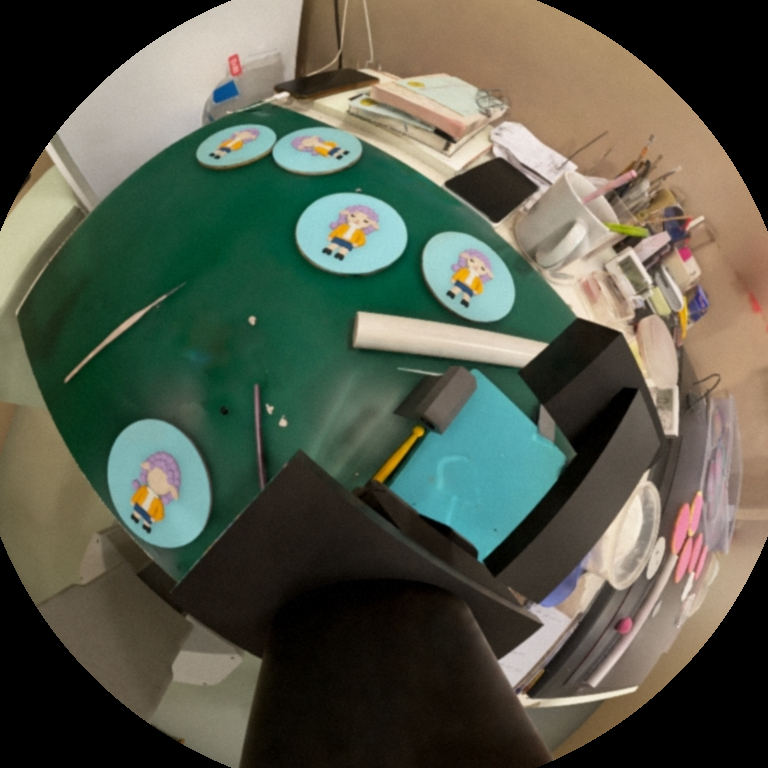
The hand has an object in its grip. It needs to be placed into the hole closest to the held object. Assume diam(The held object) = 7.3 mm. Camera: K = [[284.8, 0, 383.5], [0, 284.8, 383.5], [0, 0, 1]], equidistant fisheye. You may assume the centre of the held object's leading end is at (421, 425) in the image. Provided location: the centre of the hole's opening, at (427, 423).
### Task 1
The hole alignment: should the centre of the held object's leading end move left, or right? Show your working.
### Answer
Leading end at (421, 425), hole at (427, 423)
Gap along the axis ≈ 2.3 mm
Pushed straight in, it lands at (424, 423)
Its miss has a component of 2.8 px left
Scale that way ≈ 1.66 px/mm
Offset = 2.8 / 1.66 = 1.7 mm
Answer: Right
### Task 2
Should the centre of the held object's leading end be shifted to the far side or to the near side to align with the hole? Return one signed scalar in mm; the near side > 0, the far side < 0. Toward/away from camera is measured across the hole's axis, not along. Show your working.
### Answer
Leading end at (421, 425), hole at (427, 423)
Gap along the axis ≈ 2.3 mm
Pushed straight in, it lands at (424, 423)
Its miss has a component of 2.1 px to the far side
Scale that way ≈ 0.46 px/mm
Offset = 2.1 / 0.46 = 4.6 mm
Answer: +4.6
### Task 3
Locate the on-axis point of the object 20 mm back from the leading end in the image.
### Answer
(400, 451)
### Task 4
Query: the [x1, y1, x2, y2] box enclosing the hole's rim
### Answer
[420, 417, 435, 429]
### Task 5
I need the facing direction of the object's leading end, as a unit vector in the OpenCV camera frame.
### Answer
[0.64, -0.72, 0.27]
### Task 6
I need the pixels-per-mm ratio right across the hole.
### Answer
1.7
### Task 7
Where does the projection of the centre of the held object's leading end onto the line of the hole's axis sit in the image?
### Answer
(425, 426)
